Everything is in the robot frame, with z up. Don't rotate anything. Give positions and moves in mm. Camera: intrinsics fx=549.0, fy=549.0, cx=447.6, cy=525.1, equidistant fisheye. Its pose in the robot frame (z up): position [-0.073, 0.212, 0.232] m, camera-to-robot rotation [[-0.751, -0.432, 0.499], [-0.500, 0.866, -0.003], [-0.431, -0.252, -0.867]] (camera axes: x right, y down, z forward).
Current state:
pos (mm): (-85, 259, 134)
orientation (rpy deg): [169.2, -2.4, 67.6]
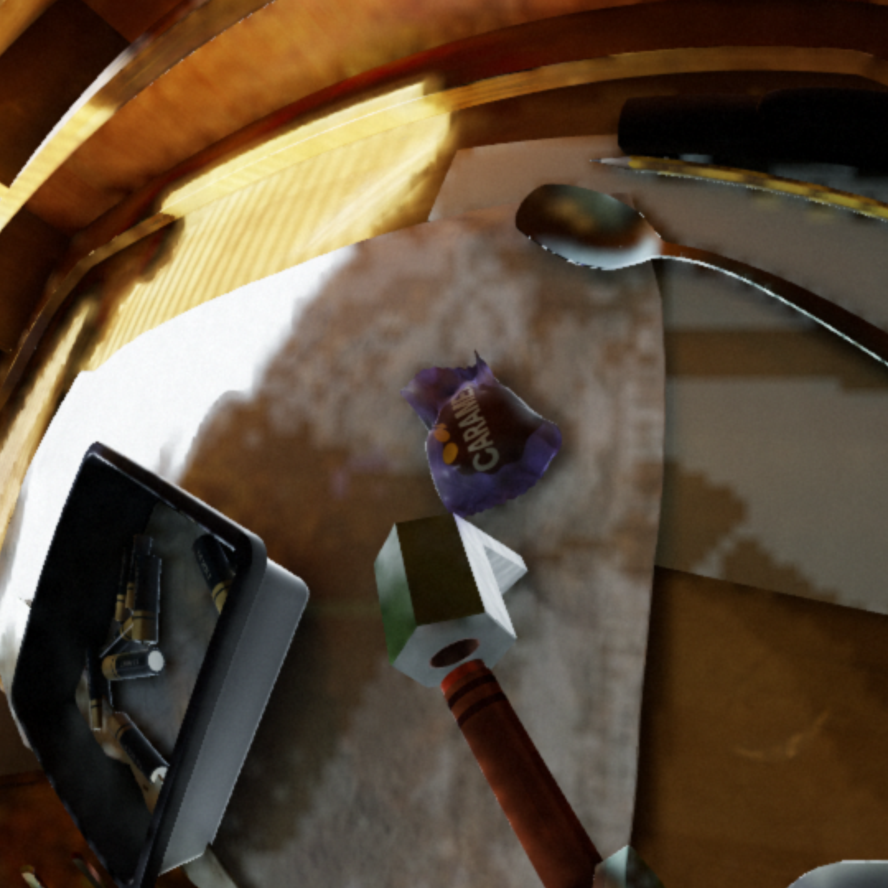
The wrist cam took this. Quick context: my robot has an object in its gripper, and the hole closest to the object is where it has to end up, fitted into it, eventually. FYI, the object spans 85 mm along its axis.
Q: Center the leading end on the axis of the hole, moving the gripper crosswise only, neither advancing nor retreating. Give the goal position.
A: (-85, 260, 133)
